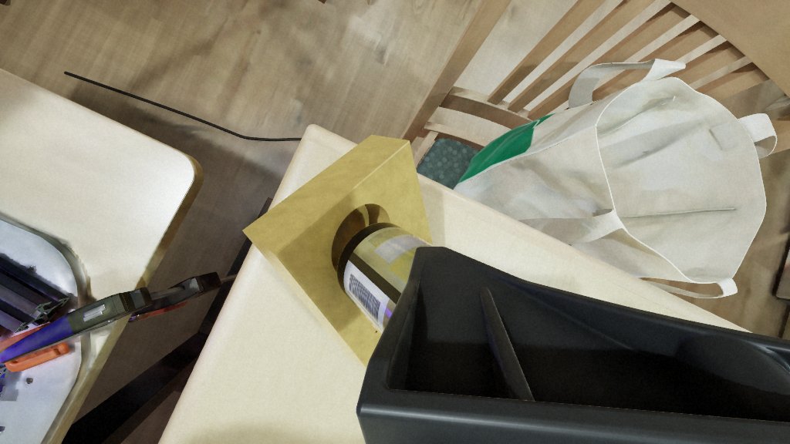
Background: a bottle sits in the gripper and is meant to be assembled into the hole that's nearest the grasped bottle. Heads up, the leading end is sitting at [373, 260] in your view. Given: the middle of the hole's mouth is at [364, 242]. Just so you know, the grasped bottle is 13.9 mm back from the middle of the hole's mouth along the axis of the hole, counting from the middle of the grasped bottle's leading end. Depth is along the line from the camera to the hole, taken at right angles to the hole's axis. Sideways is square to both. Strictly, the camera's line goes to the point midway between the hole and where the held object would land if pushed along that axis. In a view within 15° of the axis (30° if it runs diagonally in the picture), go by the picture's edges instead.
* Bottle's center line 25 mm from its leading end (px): [399, 281]
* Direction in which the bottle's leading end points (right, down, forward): [-0.57, -0.31, 0.76]
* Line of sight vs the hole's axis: 49.4°
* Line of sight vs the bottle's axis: 41.0°
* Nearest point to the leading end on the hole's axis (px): [380, 250]
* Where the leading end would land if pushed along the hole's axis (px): [357, 251]
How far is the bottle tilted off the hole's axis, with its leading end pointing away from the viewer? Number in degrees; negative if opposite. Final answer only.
12.5
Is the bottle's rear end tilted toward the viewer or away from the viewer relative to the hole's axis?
Toward
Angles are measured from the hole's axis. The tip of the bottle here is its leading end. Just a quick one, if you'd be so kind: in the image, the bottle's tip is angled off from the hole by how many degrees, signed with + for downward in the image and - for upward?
-6.9°
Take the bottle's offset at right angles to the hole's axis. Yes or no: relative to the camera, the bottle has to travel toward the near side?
No
